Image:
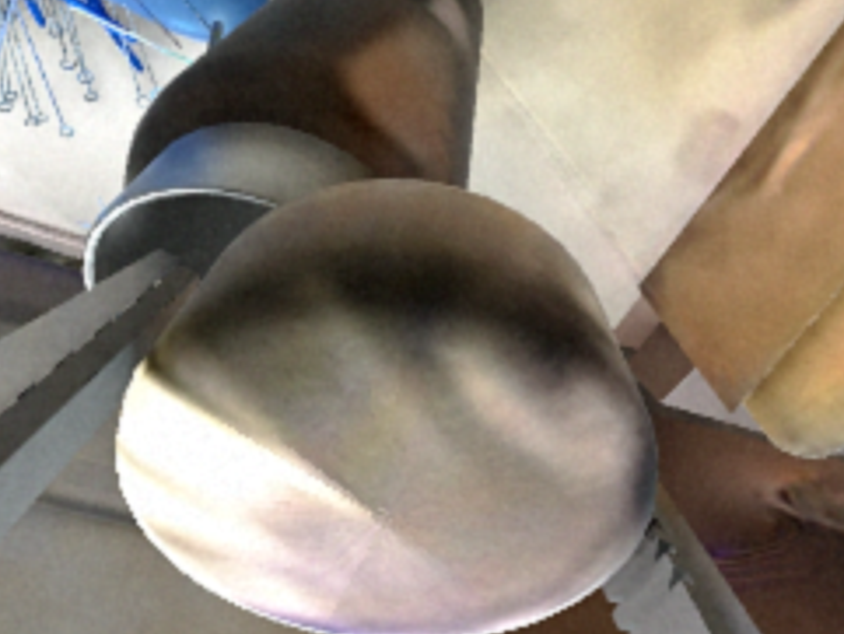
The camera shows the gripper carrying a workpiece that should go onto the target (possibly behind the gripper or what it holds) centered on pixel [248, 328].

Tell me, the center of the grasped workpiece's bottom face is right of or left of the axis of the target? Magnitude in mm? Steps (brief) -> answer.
Leading end at (400, 374), target at (248, 328)
Gap along the axis ≈ 7.3 mm
Pushed straight on, it lands at (406, 343)
Its miss has a component of 154.3 px right
Scale that way ≈ 5.63 px/mm
Offset = 154.3 / 5.63 = 27.4 mm
=> 27.4 mm right
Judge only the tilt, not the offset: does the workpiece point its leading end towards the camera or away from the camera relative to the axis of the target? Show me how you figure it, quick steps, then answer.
Leading end at (400, 374)
20 mm back along its center line: (389, 470)
If it were straight, that would be at (380, 483)
The difference has a component of 13.9 px towards the camera
At about 3.88 px/mm, that's 13.9 / 3.88 = 3.6 mm
Its tail end leans asin(3.6 / 20) = 10° that way, so its leading end points away from the camera
=> Away
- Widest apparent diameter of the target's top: 349 px
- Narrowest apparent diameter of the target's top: 216 px
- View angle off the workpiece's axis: 41°
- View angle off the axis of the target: 51°
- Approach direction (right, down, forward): [0.11, -0.67, 0.73]
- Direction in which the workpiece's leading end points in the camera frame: [0.04, -0.54, 0.84]
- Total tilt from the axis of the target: 10°
